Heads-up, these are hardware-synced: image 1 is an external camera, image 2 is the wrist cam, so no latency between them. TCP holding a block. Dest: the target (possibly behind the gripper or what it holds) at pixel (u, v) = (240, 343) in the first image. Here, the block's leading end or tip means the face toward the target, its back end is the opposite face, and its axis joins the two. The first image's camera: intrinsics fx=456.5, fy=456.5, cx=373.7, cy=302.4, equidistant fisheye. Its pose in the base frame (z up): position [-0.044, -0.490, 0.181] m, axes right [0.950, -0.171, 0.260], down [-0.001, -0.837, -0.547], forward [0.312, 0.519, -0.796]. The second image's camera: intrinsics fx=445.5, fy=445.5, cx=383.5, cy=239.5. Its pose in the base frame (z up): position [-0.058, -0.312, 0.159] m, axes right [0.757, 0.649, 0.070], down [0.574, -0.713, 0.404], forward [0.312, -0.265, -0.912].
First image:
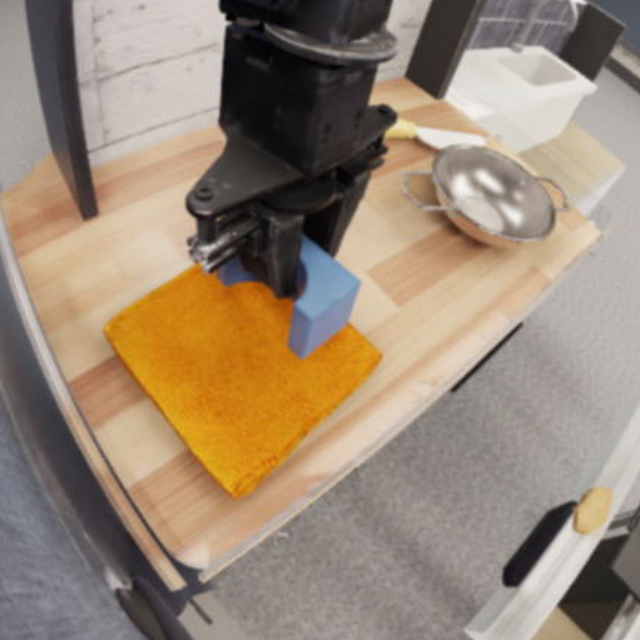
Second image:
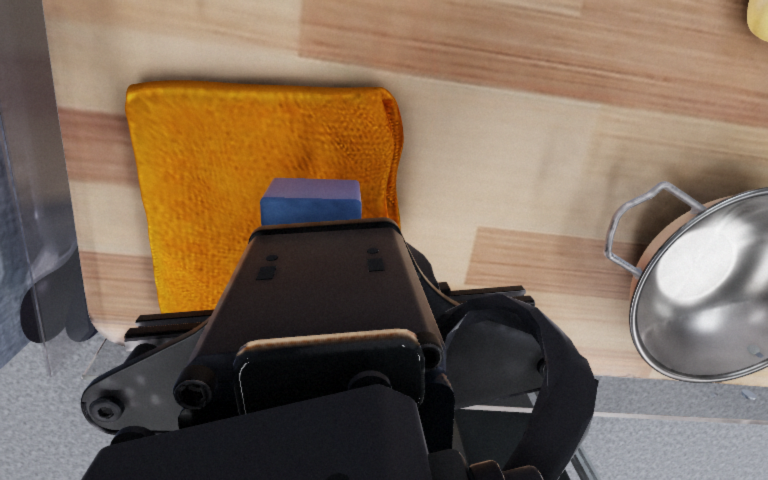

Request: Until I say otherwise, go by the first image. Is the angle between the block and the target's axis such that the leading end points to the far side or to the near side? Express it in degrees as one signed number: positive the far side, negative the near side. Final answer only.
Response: -4

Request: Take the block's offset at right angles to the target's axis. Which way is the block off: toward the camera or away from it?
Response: Away from the camera, 12.0 mm.

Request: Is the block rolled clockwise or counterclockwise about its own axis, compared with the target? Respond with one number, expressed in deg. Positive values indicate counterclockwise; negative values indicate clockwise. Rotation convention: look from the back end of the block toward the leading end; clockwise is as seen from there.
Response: -2

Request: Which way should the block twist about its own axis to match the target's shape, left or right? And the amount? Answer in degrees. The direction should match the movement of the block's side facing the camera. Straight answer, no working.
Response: right, 2 deg
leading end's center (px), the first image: [280, 300]
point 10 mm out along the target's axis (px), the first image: [240, 333]
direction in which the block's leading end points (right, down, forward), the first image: [-0.22, 0.61, 0.76]
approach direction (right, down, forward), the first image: [-0.26, 0.55, 0.80]
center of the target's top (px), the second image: [270, 224]
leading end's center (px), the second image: [316, 256]
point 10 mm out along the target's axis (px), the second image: [266, 234]
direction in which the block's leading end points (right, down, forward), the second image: [-0.10, -0.33, 0.94]
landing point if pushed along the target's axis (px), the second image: [320, 233]
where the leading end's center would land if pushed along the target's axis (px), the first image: [275, 325]

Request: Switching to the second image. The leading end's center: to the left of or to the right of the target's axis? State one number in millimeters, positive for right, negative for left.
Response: +20.3
